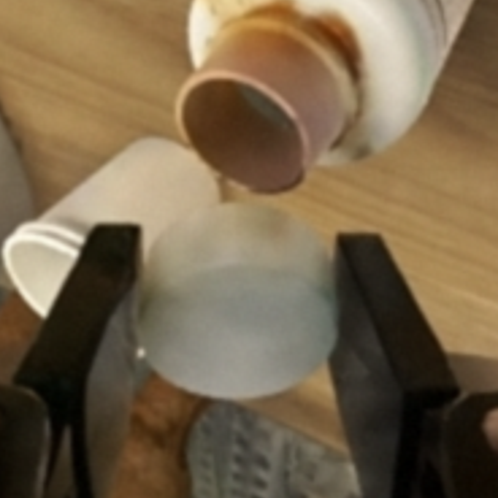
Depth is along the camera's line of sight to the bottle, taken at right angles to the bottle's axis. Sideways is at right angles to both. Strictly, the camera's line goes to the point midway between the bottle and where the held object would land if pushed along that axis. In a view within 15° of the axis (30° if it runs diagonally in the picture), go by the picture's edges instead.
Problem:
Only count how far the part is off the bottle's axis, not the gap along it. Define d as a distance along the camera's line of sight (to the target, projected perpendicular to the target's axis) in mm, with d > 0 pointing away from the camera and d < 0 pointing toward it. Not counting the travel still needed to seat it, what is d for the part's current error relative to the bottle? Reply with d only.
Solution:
11.5
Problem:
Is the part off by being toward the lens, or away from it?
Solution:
Away from the lens, 11.5 mm.
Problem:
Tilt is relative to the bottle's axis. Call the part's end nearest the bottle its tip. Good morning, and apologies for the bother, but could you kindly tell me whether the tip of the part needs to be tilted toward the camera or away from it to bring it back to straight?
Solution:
Toward
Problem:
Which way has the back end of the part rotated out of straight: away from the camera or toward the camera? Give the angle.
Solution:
Toward the camera, 19.2°
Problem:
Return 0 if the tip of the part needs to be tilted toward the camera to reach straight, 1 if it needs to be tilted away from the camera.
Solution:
0
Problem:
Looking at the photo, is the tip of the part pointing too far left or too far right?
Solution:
It's pointing too far left.
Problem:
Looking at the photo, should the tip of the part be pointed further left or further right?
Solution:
It should be pointed further right.
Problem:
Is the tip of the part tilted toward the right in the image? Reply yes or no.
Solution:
no
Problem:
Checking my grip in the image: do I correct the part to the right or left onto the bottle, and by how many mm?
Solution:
Left, 10.9 mm
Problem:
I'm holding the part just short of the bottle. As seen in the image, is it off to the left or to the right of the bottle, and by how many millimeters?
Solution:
To the right, 10.9 mm
